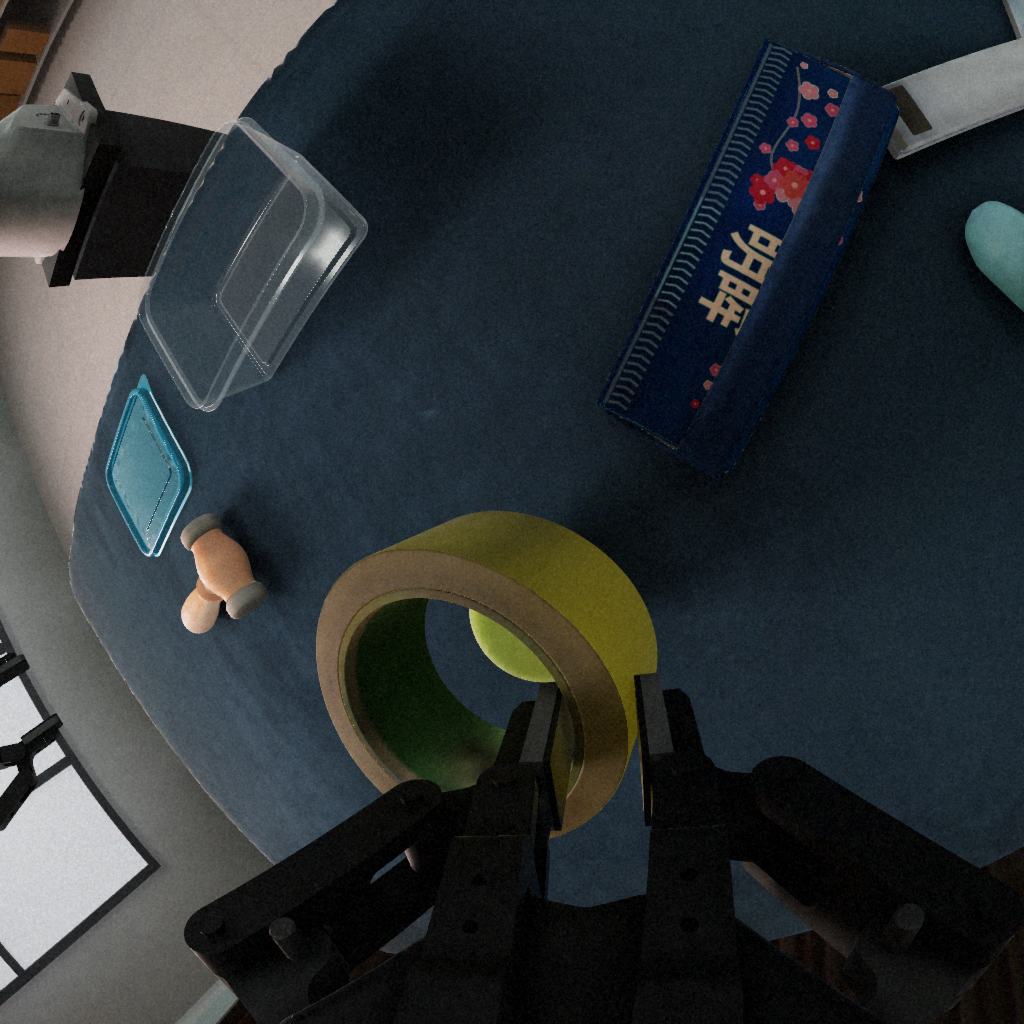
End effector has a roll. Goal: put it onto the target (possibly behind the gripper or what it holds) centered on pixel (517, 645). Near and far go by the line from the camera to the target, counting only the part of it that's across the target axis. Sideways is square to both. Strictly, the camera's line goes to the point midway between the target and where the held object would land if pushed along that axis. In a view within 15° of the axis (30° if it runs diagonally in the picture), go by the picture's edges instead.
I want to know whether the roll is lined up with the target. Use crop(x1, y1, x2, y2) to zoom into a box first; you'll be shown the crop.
crop(250, 450, 660, 860)
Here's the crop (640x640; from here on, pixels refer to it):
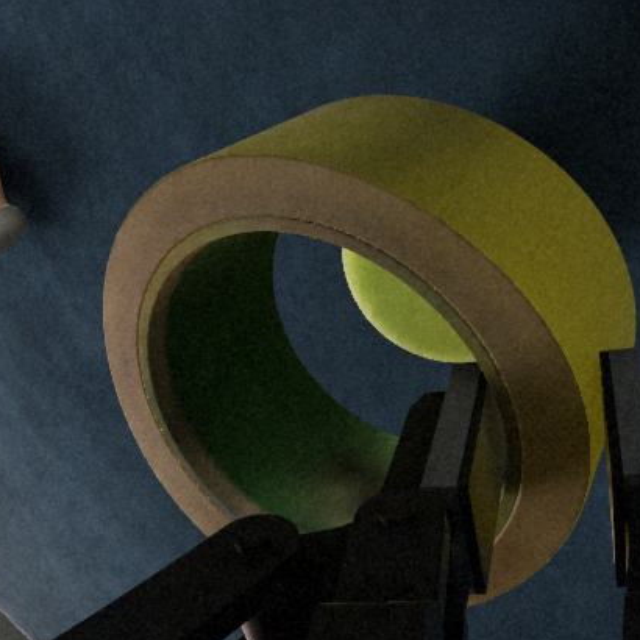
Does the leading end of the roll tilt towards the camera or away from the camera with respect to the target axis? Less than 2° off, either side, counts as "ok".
Away
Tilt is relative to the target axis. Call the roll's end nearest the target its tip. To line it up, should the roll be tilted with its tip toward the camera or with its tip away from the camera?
Tilt it 5° with its tip toward the camera.
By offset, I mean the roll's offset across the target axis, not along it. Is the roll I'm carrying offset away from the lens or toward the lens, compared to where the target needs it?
It's offset toward the lens.
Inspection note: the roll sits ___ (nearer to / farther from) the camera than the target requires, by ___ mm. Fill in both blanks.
Nearer to, 3.4 mm
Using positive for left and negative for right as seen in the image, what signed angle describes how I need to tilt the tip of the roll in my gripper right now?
4°
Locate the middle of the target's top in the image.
(417, 304)
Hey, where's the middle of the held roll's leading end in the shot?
(411, 312)
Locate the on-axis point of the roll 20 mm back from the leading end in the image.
(375, 351)
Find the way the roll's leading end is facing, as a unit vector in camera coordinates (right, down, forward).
[0.39, -0.20, 0.90]
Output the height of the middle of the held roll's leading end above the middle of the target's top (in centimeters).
0.76
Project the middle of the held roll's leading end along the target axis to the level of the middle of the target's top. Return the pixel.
(423, 295)
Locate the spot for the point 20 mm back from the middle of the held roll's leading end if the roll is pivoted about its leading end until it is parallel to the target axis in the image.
(377, 359)
